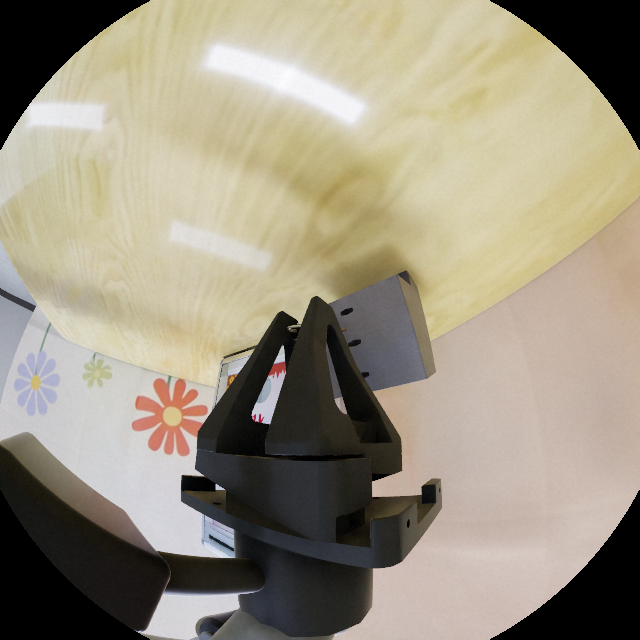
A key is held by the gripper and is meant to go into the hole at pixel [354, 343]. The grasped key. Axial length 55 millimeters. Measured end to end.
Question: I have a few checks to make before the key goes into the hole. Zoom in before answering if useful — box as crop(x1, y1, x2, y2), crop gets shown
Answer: crop(310, 290, 410, 390)
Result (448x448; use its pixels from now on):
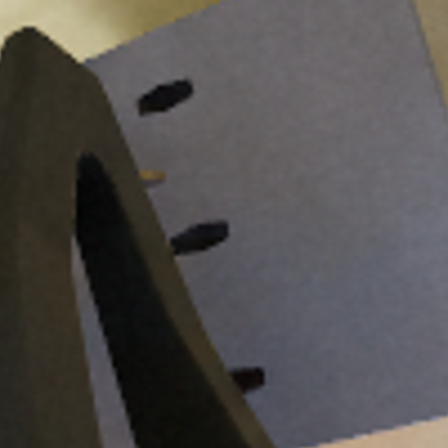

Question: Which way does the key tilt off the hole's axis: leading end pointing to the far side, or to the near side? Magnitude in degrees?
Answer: Can't tell exactly from this view: probably between 15.0° to the near side and 24.0° to the far side. I'd look again from closer, or from another side.

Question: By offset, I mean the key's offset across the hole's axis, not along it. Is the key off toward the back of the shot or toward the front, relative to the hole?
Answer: Toward the back

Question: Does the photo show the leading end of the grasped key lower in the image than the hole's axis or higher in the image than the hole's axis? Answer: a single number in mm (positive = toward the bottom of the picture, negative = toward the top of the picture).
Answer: -8

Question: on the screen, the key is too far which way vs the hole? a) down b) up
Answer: b

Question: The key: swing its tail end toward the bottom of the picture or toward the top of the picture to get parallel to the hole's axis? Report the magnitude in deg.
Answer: Can't tell exactly from this view: somewhere between 13.0° up and 22.0° down. I'd look again from closer, or from another side.

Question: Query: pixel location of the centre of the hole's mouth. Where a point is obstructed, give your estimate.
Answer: (199, 237)

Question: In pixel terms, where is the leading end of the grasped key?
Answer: (160, 179)

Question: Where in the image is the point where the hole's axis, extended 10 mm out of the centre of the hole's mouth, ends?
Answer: (167, 237)

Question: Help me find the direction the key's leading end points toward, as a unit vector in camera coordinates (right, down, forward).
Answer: [0.57, 0.03, 0.82]

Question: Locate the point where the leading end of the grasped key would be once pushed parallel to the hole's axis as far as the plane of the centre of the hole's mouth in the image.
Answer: (185, 181)
